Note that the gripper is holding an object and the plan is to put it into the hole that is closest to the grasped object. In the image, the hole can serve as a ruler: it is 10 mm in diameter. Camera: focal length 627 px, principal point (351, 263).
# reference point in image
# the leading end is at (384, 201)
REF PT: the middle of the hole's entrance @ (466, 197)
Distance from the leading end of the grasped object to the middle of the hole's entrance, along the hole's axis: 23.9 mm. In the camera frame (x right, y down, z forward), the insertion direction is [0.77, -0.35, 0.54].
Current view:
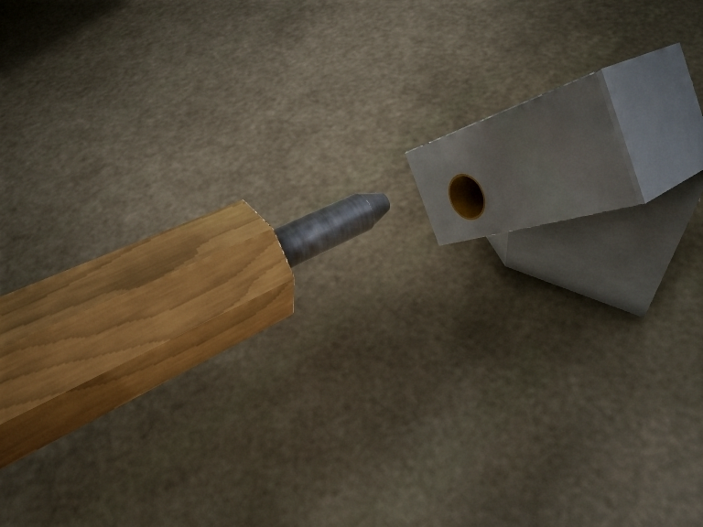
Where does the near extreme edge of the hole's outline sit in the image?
(481, 191)

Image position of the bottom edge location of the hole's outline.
(474, 217)

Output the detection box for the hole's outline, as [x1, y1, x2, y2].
[450, 176, 483, 217]

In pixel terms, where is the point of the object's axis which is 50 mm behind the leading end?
(160, 305)

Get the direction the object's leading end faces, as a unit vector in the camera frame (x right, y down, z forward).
[0.77, -0.40, 0.50]

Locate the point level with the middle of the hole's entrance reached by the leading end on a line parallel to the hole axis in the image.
(462, 170)

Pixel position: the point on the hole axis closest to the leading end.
(390, 230)

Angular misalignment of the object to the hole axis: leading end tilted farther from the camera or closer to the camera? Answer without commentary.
Closer

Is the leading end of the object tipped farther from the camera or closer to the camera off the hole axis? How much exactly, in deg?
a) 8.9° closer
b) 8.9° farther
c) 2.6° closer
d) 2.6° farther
c

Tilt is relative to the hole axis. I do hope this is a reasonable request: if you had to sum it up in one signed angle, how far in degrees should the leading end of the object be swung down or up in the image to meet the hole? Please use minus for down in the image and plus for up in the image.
-2.2°

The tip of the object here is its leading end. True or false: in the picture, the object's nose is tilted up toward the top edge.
True

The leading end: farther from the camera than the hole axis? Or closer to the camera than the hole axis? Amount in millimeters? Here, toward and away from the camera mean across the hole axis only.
Closer, 2.0 mm

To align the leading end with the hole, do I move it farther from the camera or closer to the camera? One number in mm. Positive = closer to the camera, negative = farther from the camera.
-2.0

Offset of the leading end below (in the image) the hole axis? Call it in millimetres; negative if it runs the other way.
-6.1

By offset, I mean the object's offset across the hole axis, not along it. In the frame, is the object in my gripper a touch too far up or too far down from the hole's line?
up
